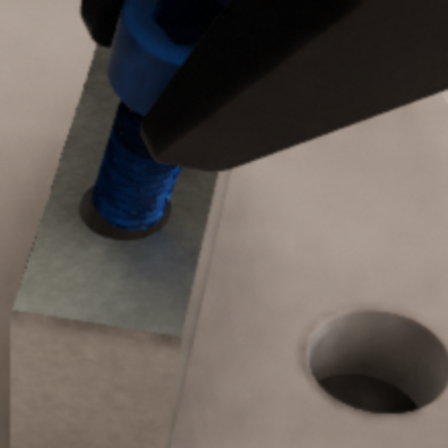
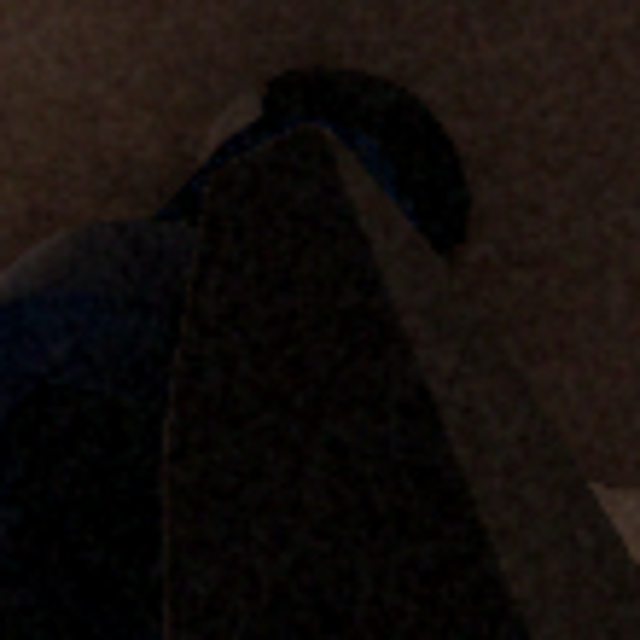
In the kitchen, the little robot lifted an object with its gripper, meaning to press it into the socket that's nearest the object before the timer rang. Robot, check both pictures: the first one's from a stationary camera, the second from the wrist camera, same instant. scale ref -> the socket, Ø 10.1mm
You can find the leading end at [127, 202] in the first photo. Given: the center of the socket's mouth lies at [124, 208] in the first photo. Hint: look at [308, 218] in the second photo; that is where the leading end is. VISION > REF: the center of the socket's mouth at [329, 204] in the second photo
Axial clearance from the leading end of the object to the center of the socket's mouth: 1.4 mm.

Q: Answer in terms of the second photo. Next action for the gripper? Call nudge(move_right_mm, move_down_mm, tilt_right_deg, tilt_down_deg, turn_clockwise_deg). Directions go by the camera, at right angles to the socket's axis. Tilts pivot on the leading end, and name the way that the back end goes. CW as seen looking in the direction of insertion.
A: nudge(0.6, -0.3, 7, -9, 0)

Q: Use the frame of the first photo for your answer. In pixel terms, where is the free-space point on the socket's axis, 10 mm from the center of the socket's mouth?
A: [131, 140]

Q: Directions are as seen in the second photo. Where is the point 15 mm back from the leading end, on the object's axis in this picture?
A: [194, 353]

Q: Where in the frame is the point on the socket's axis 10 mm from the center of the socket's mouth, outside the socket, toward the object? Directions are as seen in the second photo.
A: [293, 248]

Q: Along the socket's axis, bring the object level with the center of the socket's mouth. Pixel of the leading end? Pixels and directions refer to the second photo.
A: [313, 212]

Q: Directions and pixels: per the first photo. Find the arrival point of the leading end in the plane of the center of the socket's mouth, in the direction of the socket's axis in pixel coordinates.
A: [127, 212]
